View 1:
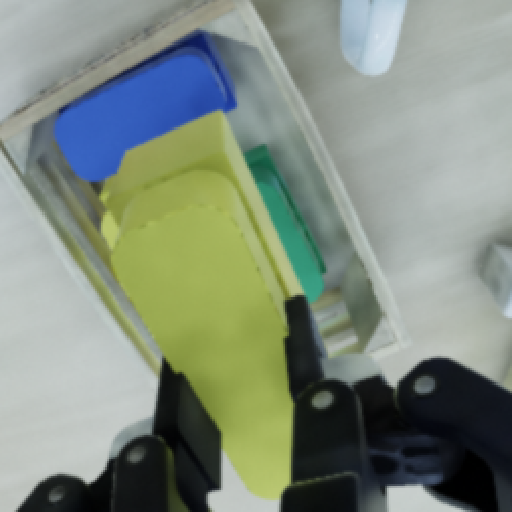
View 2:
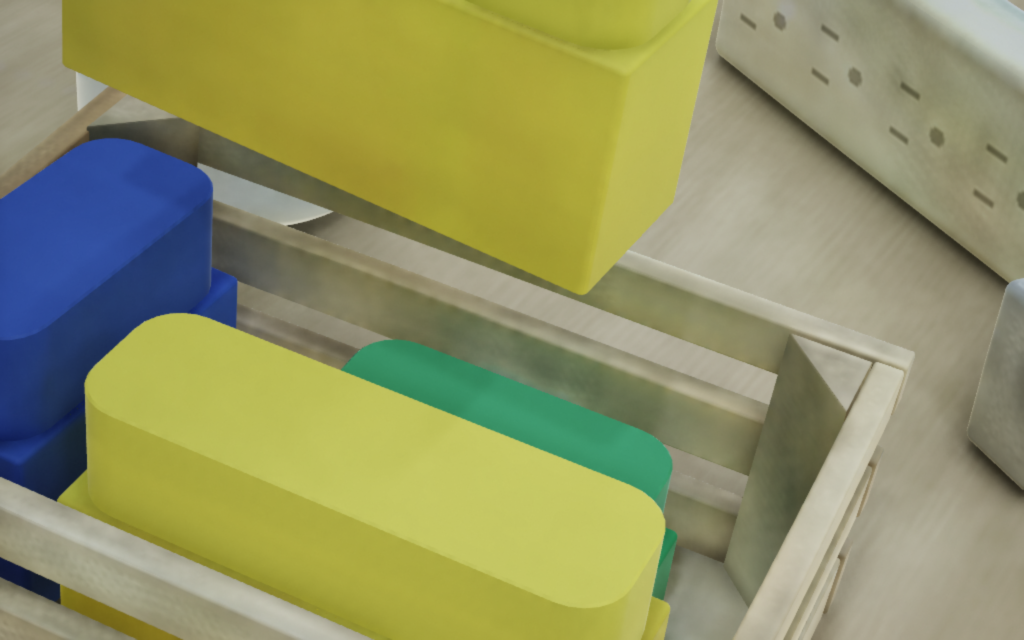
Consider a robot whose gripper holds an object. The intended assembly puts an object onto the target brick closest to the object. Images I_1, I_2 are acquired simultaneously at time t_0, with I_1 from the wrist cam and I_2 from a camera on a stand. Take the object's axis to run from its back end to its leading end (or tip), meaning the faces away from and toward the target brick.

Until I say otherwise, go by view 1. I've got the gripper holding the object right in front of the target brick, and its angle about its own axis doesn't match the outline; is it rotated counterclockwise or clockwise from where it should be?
It's rotated 4° clockwise from where it should be.
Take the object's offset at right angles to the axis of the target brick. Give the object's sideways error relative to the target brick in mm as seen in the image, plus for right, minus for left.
-12 mm
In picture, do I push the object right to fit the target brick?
Yes
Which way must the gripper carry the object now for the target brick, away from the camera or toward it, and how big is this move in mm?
Away from the camera, 24 mm.
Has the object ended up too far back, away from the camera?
No
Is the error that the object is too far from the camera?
No
